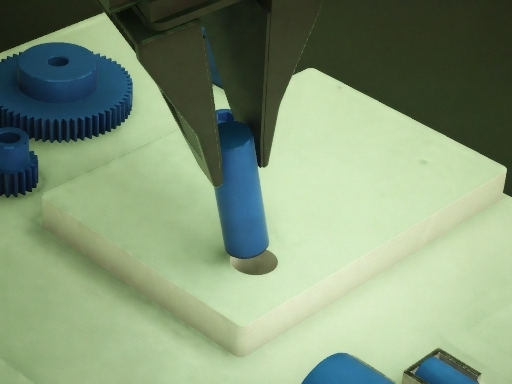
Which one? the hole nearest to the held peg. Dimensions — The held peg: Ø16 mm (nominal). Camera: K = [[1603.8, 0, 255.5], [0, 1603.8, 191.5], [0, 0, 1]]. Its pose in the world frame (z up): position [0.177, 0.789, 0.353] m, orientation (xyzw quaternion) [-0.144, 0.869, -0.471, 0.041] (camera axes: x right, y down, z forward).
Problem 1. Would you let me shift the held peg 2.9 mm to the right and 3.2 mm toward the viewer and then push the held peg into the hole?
Not yet. Swing the held peg's upper end 10° to the right and 8° away from the viewer, pivoting on its lower end. Then make that move, and push it straight in.

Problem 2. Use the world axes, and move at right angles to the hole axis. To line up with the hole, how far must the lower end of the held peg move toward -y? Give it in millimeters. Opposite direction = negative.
-2.4

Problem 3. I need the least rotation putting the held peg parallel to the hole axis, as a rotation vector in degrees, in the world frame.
[10, -8, 0]

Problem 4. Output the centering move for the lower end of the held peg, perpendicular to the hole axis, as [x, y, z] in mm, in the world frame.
[-3.6, 2.4, 0.0]

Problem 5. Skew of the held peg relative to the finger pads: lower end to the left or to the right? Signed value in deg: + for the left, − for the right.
-1

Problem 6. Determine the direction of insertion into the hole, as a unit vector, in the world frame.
[0.00, 0.00, -1.00]

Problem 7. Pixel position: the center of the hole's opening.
(253, 260)

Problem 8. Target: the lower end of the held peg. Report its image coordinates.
(246, 244)

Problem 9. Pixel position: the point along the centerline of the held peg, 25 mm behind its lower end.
(238, 191)

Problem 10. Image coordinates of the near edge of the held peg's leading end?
(246, 260)

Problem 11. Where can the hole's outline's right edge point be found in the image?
(277, 262)

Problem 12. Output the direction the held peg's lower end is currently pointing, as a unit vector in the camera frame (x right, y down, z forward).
[0.12, 0.75, 0.65]

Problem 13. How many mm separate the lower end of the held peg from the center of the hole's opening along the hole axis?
4.4 mm

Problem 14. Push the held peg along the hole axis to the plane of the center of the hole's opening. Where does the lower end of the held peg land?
(246, 254)
